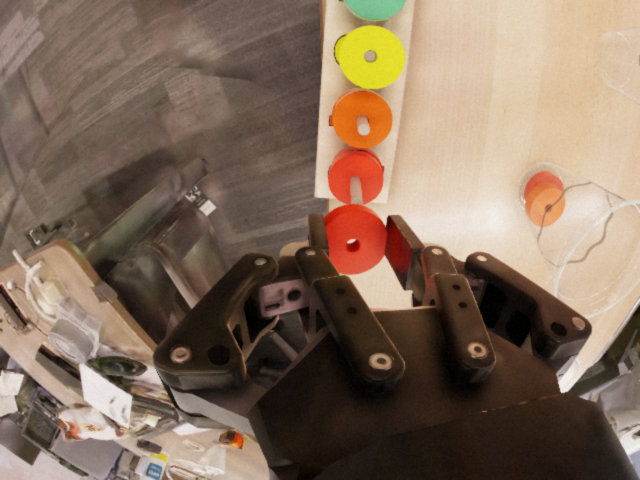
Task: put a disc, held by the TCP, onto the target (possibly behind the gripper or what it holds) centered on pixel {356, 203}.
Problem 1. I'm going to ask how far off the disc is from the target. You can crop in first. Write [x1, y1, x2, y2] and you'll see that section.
[310, 180, 410, 280]
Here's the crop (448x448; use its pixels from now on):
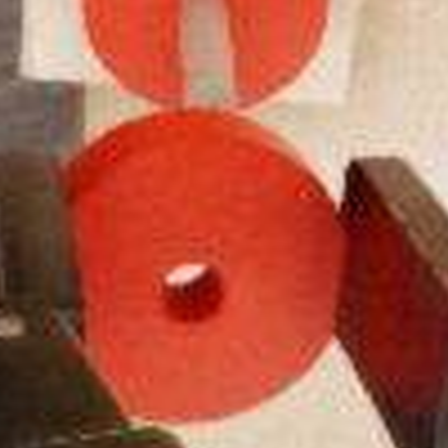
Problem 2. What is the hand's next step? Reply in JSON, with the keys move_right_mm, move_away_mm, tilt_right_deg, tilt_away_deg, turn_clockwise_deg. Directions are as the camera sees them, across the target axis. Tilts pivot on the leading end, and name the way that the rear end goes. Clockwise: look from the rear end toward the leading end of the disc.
{"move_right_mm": 4.2, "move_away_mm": -8.6, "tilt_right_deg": -10, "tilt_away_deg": 7, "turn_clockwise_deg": 0}
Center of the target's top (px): [209, 105]
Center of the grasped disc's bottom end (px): [182, 250]
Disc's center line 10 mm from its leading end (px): [197, 289]
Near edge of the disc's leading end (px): [171, 107]
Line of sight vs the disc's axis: 28°
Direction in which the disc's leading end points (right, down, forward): [-0.09, -0.45, 0.89]
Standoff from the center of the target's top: 20.4 mm
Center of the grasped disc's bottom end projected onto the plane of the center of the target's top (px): [179, 164]
